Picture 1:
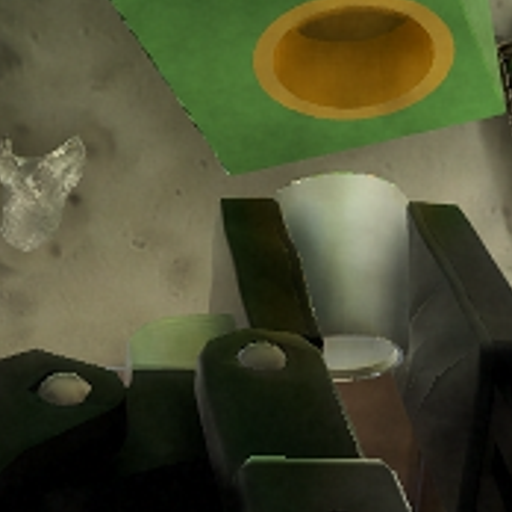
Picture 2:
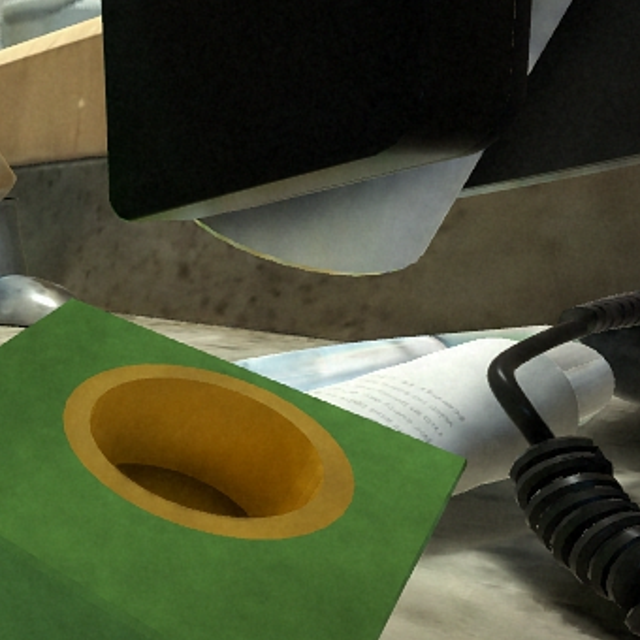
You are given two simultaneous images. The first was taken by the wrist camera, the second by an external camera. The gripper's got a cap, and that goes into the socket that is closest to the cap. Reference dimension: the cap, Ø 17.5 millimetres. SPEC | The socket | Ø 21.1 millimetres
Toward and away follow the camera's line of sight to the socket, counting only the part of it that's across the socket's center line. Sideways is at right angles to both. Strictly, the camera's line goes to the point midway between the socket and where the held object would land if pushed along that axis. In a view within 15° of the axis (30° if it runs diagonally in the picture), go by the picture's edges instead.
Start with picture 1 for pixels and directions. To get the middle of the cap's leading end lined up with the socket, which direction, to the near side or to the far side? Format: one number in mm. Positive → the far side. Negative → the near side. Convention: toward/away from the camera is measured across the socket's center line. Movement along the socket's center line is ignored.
-1
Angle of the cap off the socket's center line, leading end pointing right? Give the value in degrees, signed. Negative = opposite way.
-0.4
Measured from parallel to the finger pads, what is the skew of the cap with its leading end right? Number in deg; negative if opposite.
0.9
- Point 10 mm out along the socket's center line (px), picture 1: (357, 120)
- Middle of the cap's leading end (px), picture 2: (290, 216)
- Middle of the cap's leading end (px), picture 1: (335, 206)
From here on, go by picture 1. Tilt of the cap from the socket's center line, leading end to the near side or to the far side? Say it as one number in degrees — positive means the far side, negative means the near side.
-4.4
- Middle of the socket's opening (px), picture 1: (352, 59)
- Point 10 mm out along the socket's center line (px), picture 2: (245, 349)
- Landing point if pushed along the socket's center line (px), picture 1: (327, 63)
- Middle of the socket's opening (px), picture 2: (202, 440)
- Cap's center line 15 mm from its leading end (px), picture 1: (343, 320)
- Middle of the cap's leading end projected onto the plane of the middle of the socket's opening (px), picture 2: (183, 454)
